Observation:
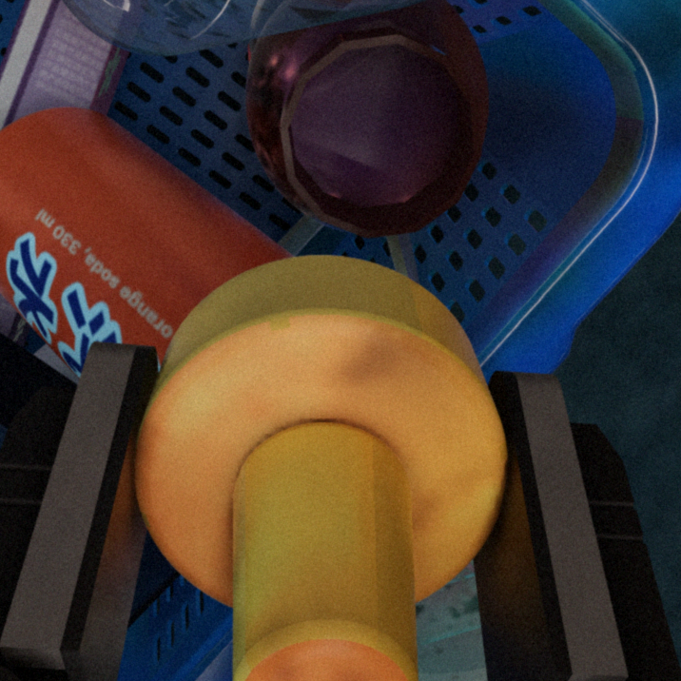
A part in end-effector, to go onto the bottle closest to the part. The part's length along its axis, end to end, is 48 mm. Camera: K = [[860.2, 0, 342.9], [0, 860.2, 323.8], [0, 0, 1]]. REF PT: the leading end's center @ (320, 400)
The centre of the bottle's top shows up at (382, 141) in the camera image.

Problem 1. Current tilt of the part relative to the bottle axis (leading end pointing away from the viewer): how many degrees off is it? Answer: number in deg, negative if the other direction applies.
-1
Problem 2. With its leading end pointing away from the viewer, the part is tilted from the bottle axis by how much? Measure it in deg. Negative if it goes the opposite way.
-1
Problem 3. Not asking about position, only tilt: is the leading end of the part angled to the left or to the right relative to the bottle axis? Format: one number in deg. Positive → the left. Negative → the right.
-1
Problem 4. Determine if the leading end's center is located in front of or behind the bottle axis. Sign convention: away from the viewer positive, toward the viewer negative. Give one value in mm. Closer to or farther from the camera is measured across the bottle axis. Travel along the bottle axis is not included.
20.4
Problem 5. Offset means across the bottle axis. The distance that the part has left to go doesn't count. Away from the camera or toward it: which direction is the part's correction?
Toward the camera.
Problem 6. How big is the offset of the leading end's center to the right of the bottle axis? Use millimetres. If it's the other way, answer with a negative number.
-15.4
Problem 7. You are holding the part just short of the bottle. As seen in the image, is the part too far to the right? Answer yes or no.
No
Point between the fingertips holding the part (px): (320, 439)
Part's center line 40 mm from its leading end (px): (324, 632)
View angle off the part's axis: 30°
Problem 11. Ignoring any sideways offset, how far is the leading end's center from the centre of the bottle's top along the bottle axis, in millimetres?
Can't tell exactly from nearly end-on: about 41 to 58 mm. A look from the side would settle it.
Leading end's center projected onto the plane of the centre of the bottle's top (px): (315, 266)
